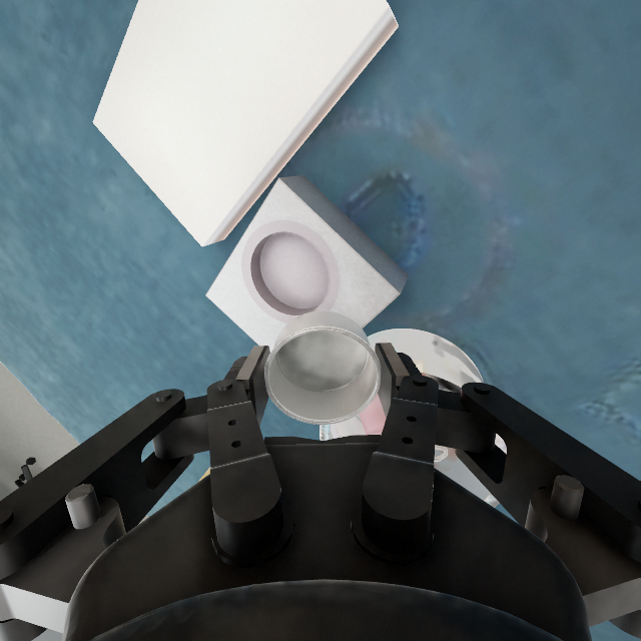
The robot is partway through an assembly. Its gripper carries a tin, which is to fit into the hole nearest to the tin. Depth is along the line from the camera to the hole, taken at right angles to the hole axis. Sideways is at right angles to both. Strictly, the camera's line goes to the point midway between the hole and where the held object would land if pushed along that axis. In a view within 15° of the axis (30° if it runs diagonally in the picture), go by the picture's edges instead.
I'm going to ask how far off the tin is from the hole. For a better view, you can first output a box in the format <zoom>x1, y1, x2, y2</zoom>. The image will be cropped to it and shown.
<zoom>150, 100, 510, 460</zoom>
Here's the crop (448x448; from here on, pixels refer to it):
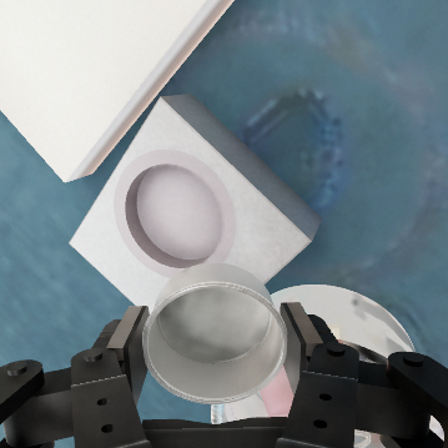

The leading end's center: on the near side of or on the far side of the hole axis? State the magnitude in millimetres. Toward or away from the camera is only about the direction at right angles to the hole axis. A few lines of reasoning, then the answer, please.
Leading end at [214, 315], hole at [172, 218]
Gap along the axis ≈ 34.5 mm
Pushed straight in, it lands at [240, 279]
Its miss has a component of 7.2 px to the near side
Scale that way ≈ 1.87 px/mm
Offset = 7.2 / 1.87 = 3.9 mm
So: near side, 3.9 mm

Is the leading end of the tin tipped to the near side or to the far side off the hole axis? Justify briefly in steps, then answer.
Leading end at [214, 315]
20 mm back along its center line: [214, 345]
If it were straight, that would be at [194, 343]
The difference has a component of 10.9 px to the near side
At about 2.23 px/mm, that's 10.9 / 2.23 = 4.9 mm
Its rear end leans asin(4.9 / 20) = 14° that way, so its leading end points to the far side
So: far side
